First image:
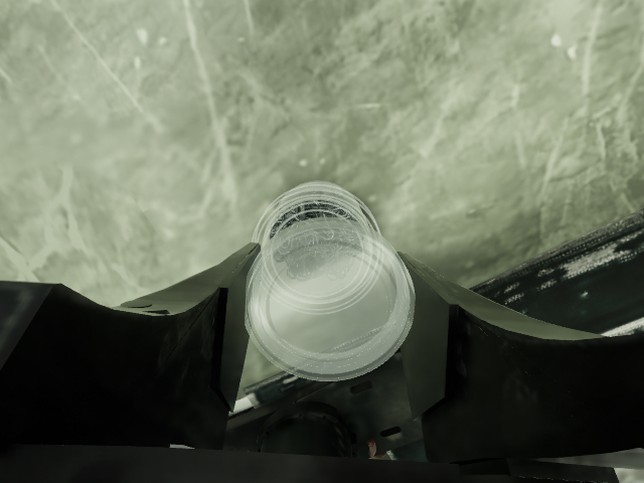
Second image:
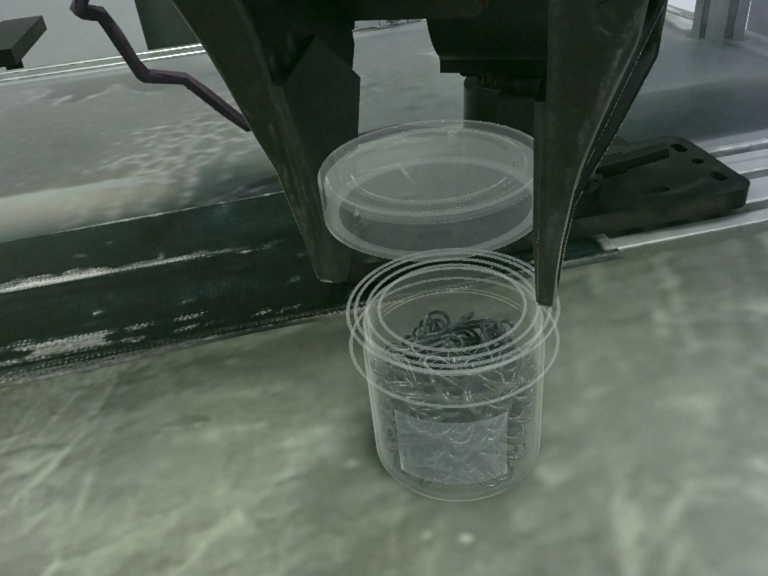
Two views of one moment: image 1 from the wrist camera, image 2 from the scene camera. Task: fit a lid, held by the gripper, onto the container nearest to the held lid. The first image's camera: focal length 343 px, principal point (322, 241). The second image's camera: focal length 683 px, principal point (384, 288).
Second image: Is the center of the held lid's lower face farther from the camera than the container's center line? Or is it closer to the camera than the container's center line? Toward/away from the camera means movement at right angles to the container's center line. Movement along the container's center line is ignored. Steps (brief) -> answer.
The second image: leading end at (434, 203), container at (451, 301)
The first image: leading end at (327, 294), container at (317, 255)
Let g be the gap along the axis, d the offset away from the second image's camera, and s the offset to the right in the second image
s ≈ -3.1 mm
In the second image it looks 26.1 mm out along the axis: 0.82 g + 0.58 d + 0.01 s = 26.1
In the first image it looks 14.0 mm out along the axis: 0.34 g + 0.91 d + 0.24 s = 14.0
Solving: g = 27.7 mm, d = 5.8 mm
Answer: Farther
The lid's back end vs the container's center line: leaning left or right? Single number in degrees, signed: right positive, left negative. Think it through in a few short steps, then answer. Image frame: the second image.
Leading end at (434, 203)
10 mm back along its center line: (432, 168)
If it were straight, that would be at (432, 168)
The difference has a component of 0.2 px left
At about 3.91 px/mm, that's 0.2 / 3.91 = 0.1 mm
Its back end leans asin(0.1 / 10) = 1° that way, so its leading end points right
Answer: -1
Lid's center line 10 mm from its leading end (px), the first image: (328, 306)
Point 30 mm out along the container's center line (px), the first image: (316, 284)
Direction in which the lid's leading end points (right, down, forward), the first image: [0.00, -0.30, 0.95]
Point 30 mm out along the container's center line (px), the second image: (446, 205)
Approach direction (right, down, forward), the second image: [0.09, 0.83, 0.55]
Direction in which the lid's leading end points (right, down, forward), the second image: [0.10, 0.82, 0.56]
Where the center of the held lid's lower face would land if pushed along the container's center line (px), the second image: (439, 290)
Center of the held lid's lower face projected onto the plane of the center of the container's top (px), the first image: (326, 266)
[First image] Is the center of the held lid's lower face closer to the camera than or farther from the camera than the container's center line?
Farther
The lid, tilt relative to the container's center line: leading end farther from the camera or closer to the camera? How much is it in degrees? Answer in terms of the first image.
0°
